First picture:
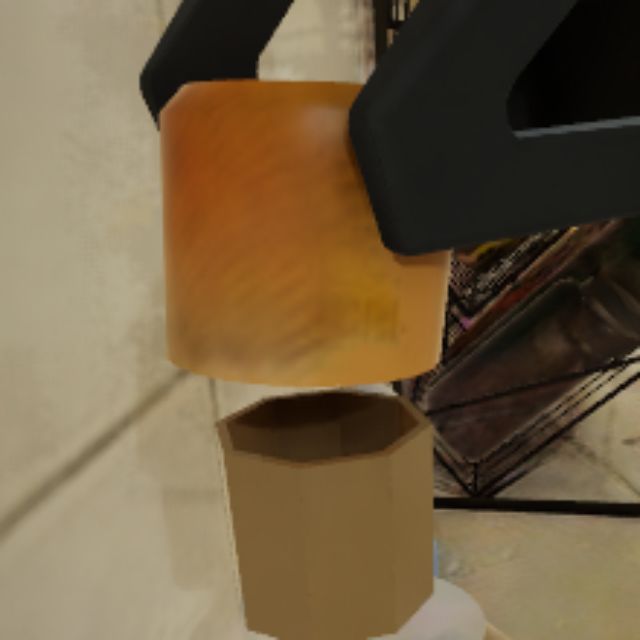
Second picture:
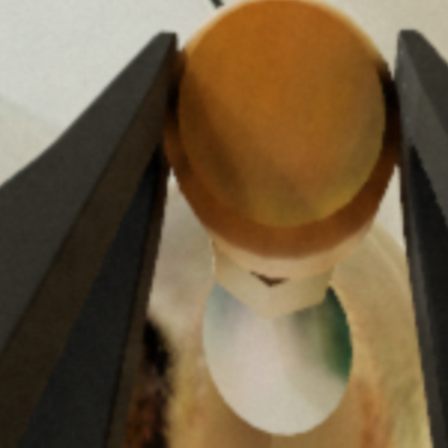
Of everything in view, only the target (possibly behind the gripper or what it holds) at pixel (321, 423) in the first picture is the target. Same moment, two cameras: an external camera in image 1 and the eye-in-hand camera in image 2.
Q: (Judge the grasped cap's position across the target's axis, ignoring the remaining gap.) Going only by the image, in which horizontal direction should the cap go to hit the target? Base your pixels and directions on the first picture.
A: Rightward
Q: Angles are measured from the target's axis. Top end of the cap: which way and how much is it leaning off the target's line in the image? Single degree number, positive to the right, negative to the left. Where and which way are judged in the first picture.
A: 5°
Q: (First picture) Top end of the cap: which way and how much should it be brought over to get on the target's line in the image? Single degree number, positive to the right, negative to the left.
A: -5°
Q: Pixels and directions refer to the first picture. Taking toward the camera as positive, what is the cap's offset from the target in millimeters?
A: 0.9 mm
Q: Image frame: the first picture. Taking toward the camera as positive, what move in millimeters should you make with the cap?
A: -0.9 mm
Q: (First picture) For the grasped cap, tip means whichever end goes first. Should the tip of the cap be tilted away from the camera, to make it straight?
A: Yes
